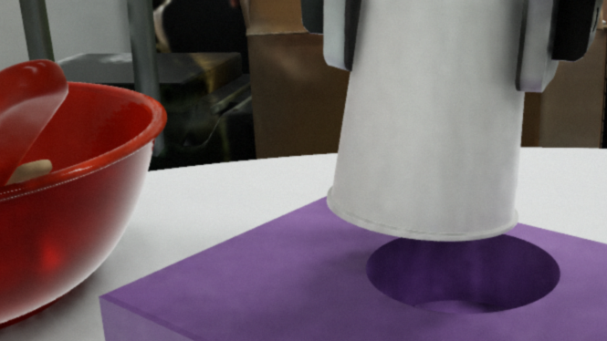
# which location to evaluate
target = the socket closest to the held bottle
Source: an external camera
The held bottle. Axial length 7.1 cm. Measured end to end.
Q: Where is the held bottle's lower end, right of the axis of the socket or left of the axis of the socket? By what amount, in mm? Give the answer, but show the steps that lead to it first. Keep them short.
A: Bottom at [421, 211], socket at [461, 266]
Gap along the axis ≈ 15.2 mm
Pushed straight in, it lands at [420, 268]
Its miss has a component of 40.9 px left
Scale that way ≈ 4.07 px/mm
Offset = 40.9 / 4.07 = 10.0 mm
=> 10.0 mm left
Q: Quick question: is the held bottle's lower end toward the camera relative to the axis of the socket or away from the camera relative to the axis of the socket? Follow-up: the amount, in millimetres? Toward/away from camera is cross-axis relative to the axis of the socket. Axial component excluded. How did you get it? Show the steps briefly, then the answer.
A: Bottom at [421, 211], socket at [461, 266]
Gap along the axis ≈ 15.2 mm
Pushed straight in, it lands at [420, 268]
Its miss has a component of 3.4 px toward the camera
Scale that way ≈ 1.74 px/mm
Offset = 3.4 / 1.74 = 2.0 mm
=> 2.0 mm toward
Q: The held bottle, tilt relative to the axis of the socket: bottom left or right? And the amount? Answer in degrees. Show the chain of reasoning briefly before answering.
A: Bottom at [421, 211]
30 mm back along its center line: [434, 87]
If it were straight, that would be at [422, 88]
The difference has a component of 11.9 px right
At about 4.41 px/mm, that's 11.9 / 4.41 = 2.7 mm
Its back end leans asin(2.7 / 30) = 5° that way, so its bottom points left
=> 5° left
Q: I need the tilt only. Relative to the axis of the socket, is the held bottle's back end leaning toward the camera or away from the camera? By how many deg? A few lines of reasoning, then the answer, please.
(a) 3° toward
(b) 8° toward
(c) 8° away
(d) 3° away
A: If it were straight, the held bottle would be seen about 69° from end-on
It's seen about 72° from end-on
Its back end leans 72 - 69 = 3° away from the camera, so its bottom points toward the camera
=> d
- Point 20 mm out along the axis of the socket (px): [464, 190]
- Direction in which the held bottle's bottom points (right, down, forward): [-0.07, 0.95, 0.29]
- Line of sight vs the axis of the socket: 65°
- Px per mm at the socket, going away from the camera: 1.7
